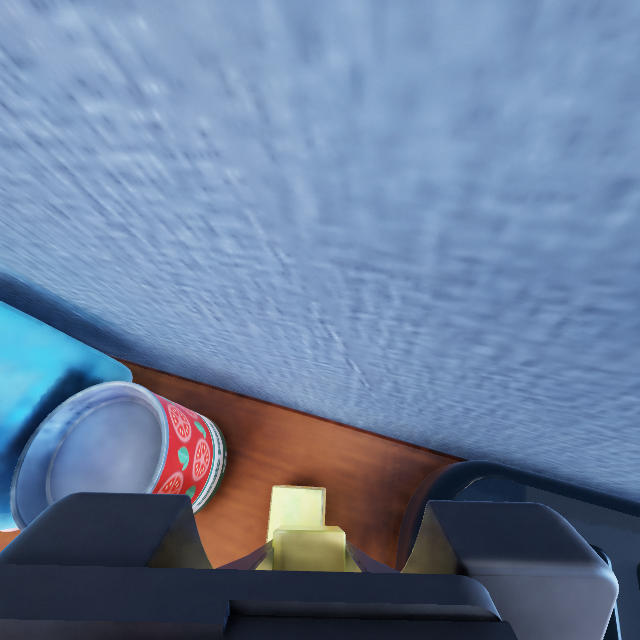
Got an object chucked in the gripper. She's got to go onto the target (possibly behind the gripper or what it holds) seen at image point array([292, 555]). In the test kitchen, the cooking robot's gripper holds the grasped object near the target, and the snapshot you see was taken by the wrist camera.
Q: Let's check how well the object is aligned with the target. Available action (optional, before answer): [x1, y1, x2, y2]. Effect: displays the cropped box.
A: [220, 380, 480, 640]
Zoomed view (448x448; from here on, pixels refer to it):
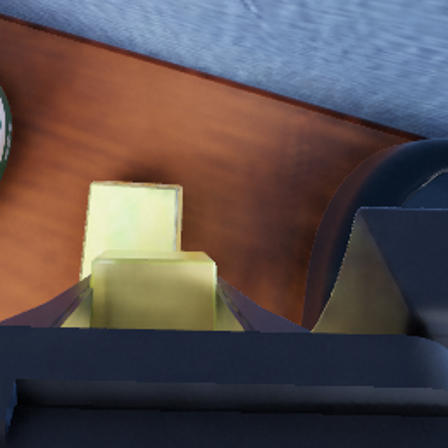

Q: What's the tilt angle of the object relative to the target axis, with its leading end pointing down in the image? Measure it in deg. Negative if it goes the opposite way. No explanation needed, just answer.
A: +3

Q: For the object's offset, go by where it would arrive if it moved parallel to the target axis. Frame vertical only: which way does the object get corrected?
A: Toward the top

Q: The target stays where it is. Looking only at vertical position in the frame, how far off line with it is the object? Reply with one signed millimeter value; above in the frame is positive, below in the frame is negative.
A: -0.8 mm

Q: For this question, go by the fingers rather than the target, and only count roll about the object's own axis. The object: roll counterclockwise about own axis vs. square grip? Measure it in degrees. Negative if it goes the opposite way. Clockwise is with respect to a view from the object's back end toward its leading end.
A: +1

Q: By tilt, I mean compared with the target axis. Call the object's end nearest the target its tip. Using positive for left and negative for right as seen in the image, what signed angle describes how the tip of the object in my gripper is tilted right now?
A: 5°

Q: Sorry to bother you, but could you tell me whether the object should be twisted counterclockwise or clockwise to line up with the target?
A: Clockwise

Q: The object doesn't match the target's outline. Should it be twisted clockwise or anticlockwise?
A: clockwise
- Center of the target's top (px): (124, 301)
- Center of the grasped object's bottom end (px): (153, 320)
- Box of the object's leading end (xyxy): [94, 249, 209, 400]
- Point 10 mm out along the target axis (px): (119, 309)
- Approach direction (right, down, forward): [0.07, 0.48, 0.88]

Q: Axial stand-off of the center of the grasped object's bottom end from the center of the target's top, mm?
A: Can't tell exactly when looking along the axis: roughly 6 to 26 mm. A look from the side would settle it.
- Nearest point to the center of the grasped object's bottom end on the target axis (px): (115, 315)
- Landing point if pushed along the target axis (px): (159, 305)
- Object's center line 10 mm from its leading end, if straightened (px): (149, 330)
